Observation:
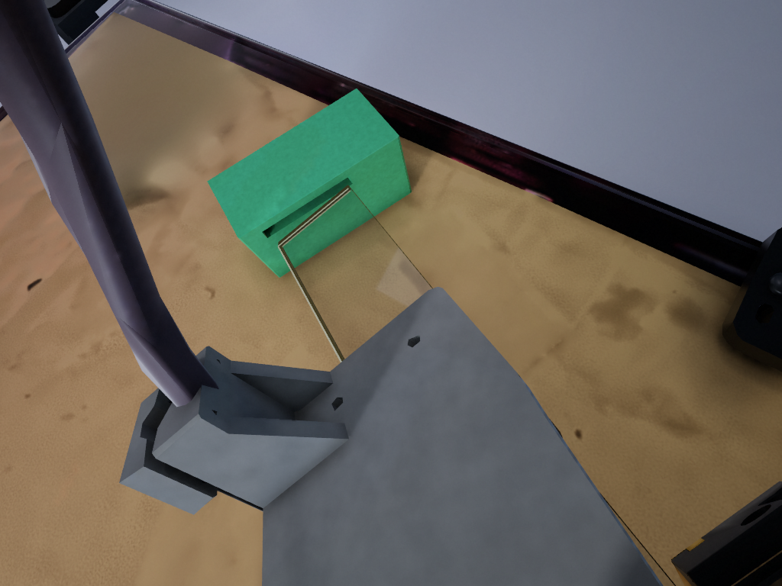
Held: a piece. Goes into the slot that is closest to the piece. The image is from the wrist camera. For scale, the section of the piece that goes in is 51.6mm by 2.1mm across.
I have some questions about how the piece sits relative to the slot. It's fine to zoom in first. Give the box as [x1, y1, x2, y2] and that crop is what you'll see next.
[140, 130, 410, 400]
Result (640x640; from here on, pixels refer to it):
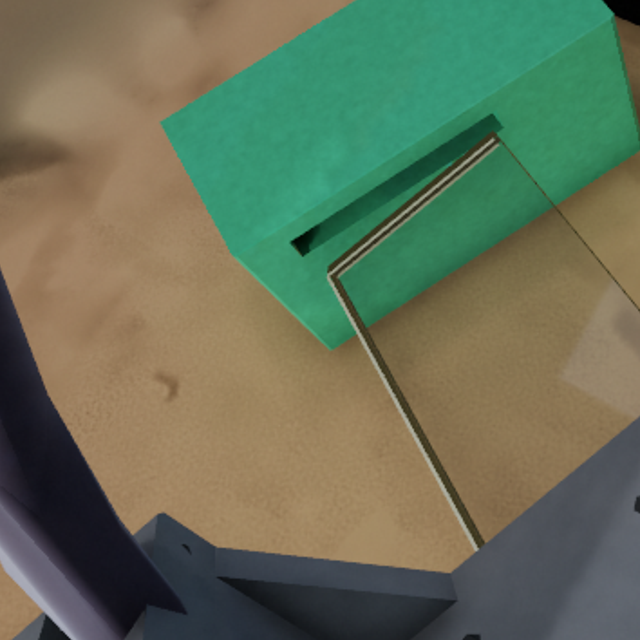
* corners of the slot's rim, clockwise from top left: x=289, y=242, x=496, y=110, x=503, y=128, x=302, y=256
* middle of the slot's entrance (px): x=398, y=184
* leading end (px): x=409, y=201
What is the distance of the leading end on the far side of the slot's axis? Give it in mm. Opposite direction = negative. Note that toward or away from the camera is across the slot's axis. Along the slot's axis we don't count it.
0.2
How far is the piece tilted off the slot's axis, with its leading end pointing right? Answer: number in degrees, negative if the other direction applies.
0
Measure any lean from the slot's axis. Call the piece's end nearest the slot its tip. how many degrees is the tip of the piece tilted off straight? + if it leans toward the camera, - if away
-8°
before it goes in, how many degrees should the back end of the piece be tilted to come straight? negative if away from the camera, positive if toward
-8°
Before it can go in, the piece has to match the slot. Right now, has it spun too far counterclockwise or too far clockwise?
counterclockwise
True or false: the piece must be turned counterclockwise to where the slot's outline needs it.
False
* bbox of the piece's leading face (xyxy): [325, 127, 495, 272]
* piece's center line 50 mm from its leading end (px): x=506, y=346
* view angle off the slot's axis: 51°
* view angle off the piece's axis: 44°
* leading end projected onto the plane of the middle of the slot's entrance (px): x=398, y=184
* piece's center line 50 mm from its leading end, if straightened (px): x=516, y=360
